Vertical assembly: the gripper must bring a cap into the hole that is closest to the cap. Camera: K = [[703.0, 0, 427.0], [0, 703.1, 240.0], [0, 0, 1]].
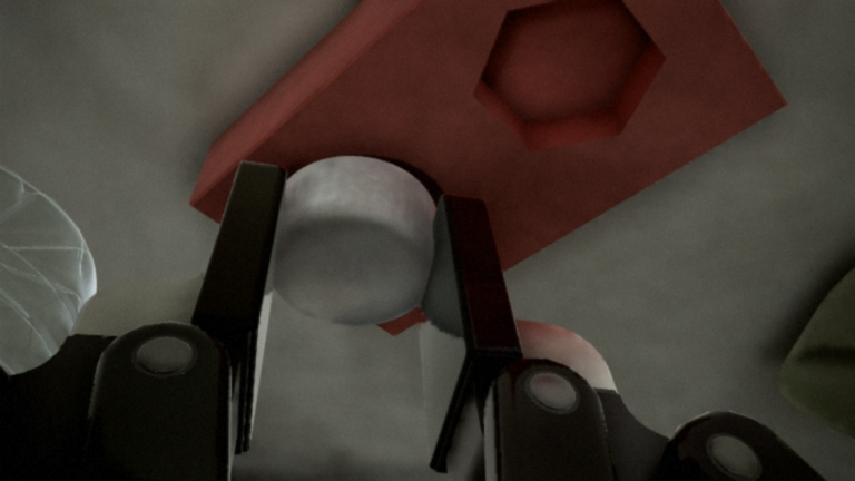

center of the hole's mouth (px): (370, 219)
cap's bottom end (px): (356, 220)
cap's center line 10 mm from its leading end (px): (351, 263)
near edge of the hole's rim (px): (377, 155)
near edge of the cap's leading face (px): (362, 156)
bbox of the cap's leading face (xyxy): [275, 155, 437, 275]
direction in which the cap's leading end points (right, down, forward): [0.01, -0.70, 0.72]
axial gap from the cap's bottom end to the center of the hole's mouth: 5 mm
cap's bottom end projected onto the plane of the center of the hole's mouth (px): (358, 199)
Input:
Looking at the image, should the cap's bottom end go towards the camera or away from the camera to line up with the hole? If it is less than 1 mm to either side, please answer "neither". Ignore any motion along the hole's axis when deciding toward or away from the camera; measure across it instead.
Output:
away
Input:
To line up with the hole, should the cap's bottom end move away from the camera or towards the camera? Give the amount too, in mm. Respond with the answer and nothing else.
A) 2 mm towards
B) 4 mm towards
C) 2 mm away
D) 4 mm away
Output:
D
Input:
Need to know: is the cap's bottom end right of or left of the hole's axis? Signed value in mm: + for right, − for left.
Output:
-2
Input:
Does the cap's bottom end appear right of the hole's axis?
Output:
no
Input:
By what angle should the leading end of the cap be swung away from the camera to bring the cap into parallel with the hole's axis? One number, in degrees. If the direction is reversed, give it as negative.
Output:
0
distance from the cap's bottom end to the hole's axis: 5 mm
